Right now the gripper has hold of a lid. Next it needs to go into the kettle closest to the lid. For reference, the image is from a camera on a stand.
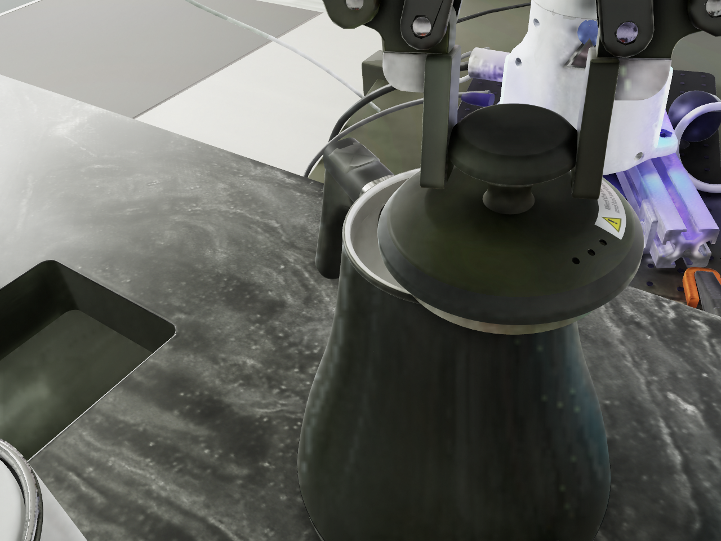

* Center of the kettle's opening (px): (455, 224)
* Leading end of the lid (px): (503, 258)
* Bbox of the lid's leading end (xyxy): [398, 197, 614, 335]
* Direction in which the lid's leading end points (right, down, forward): [0.08, 0.75, 0.66]
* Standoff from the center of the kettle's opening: 2.8 mm
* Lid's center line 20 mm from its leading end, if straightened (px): (508, 208)
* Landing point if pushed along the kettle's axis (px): (503, 264)
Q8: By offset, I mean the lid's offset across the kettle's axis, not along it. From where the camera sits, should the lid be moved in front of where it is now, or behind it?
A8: behind
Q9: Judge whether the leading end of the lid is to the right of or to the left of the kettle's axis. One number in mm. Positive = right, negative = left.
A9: 16.9
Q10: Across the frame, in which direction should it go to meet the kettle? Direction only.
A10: left
